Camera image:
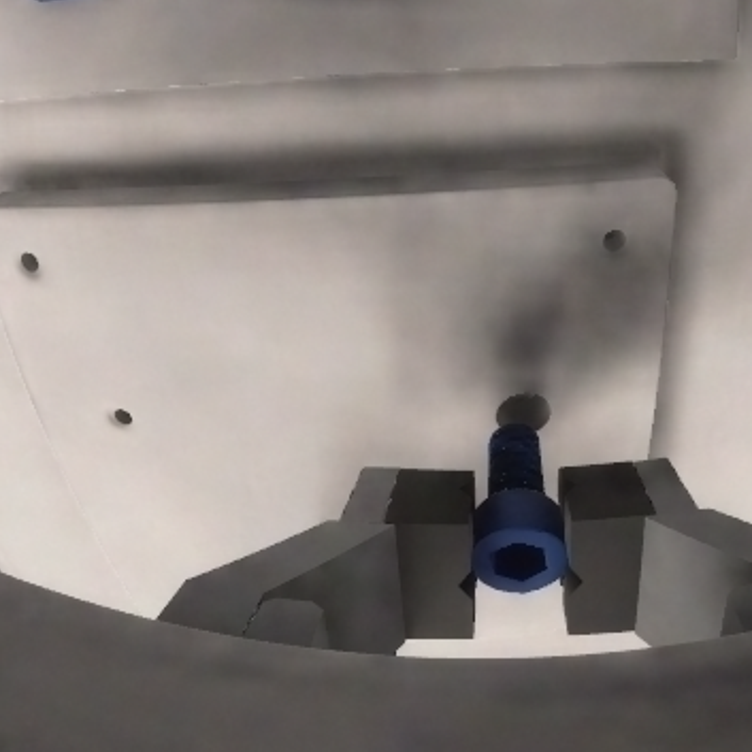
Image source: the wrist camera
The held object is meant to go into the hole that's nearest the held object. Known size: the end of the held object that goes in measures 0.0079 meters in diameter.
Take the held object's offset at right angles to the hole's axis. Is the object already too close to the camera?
No

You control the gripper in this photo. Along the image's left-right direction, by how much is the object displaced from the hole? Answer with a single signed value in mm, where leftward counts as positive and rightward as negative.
+2.5 mm

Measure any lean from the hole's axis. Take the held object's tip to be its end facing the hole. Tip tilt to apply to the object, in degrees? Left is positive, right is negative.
+5°

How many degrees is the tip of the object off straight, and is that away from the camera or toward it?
9°, away from the camera

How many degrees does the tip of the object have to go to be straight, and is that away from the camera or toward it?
9°, toward the camera
